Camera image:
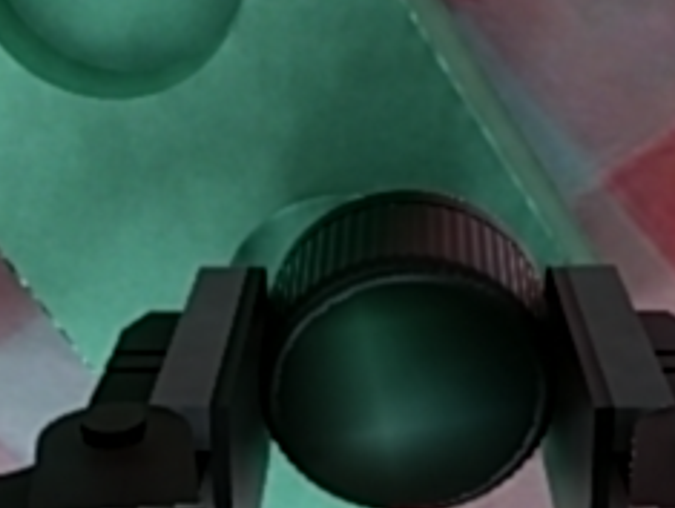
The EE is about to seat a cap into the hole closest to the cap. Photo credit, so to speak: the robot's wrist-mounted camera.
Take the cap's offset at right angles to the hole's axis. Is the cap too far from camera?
No
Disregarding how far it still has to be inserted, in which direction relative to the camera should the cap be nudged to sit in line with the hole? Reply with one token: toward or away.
away
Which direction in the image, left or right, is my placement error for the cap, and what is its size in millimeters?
Right, 6.4 mm
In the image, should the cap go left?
Yes
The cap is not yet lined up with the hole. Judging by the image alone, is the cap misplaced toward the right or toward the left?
Toward the right
